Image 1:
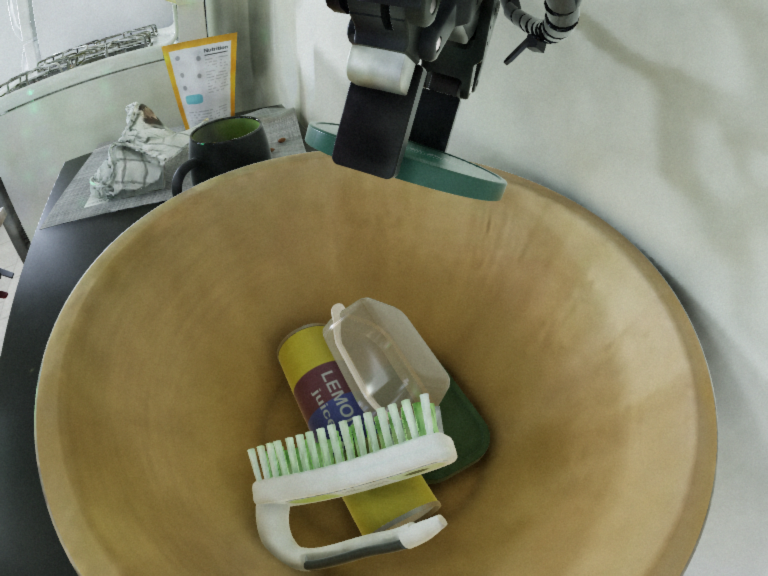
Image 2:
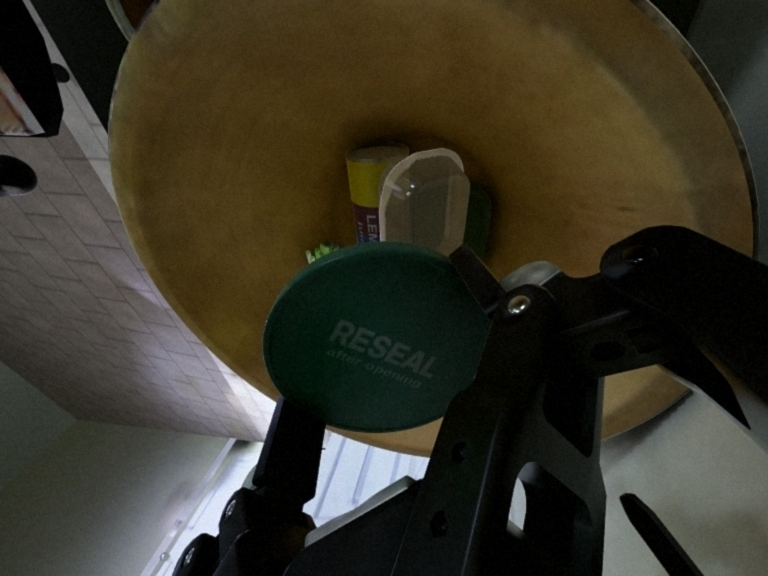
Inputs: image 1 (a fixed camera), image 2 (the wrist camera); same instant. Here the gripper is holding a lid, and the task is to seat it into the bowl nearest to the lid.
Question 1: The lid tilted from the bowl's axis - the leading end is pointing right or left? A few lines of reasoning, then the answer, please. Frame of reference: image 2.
Leading end at [382, 346]
10 mm back along its center line: [383, 364]
If it were straight, that would be at [375, 366]
The difference has a component of 7.1 px right
At about 2.74 px/mm, that's 7.1 / 2.74 = 2.6 mm
Its back end leans asin(2.6 / 10) = 15° that way, so its leading end points left
=> Left

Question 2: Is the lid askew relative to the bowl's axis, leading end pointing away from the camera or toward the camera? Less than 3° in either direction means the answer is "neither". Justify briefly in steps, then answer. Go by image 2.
Leading end at [382, 346]
10 mm back along its center line: [383, 364]
If it were straight, that would be at [375, 366]
The difference has a component of 4.0 px toward the camera
At about 1.62 px/mm, that's 4.0 / 1.62 = 2.5 mm
Its back end leans asin(2.5 / 10) = 14° that way, so its leading end points away from the camera
=> Away

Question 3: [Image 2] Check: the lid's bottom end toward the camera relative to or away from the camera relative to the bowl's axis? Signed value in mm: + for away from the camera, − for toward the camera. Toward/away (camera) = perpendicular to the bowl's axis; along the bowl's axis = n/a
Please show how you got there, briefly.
Image 2: leading end at [382, 346], bowl at [371, 320]
Image 1: leading end at [404, 163], bowl at [391, 296]
Let g be the gap along the axis, d the offset away from image 2's camera, and s the offset to the right in image 2
s ≈ 9.1 mm
In image 2 it looks 7.5 mm out along the axis: 0.74 g + 0.67 d - 0.02 s = 7.5
In image 1 it looks 56.8 mm out along the axis: 0.71 g - 0.68 d + 0.16 s = 56.8
Solving: g = 43.2 mm, d = -36.3 mm
=> -36.3

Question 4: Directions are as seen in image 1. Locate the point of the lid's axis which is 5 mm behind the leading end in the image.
[408, 152]

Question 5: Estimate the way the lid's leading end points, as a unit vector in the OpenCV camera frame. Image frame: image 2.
[-0.06, -0.49, 0.87]

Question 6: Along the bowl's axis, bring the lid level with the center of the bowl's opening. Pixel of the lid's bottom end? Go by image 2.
[405, 281]

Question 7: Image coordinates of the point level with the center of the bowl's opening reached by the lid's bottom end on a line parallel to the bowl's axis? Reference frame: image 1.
[397, 243]
